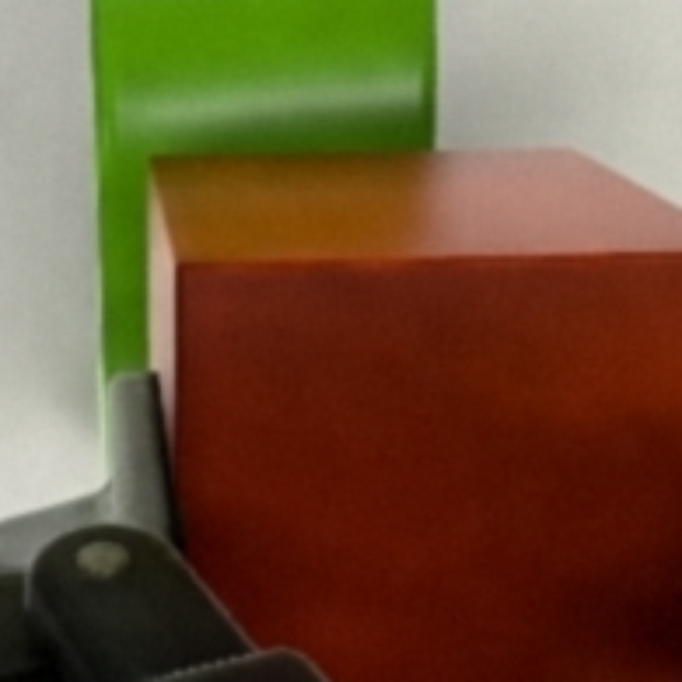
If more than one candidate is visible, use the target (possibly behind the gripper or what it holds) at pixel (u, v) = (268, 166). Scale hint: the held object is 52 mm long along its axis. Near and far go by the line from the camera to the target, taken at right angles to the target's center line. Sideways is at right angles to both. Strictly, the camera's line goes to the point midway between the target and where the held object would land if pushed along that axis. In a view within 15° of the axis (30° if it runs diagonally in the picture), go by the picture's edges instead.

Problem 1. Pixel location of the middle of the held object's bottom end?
(357, 356)

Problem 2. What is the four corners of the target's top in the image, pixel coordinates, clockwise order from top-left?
(93, 72), (440, 58), (433, 255), (101, 270)

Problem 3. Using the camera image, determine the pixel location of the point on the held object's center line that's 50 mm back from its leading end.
(454, 524)

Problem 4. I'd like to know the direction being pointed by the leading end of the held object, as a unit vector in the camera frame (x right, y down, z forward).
[-0.05, -0.23, 0.97]

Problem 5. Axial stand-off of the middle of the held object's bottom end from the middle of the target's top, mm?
4.4 mm

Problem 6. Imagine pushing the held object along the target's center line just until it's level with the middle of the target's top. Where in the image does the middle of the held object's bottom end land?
(350, 341)

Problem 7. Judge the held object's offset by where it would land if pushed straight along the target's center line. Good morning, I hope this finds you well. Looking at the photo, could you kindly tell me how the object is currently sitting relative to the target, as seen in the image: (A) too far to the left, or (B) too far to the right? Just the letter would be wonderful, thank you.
B

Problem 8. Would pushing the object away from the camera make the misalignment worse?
Yes

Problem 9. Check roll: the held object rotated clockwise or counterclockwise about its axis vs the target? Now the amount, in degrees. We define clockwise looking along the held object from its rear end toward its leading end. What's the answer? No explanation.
clockwise, 1.3°

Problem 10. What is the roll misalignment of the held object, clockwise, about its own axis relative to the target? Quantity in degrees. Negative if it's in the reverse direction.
1.3

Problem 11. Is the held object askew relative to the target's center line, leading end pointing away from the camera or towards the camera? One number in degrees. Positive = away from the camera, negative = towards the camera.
6.0

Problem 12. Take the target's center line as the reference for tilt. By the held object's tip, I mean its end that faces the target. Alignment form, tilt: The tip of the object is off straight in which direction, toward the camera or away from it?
The tip is off straight by 6.0° away from the camera.
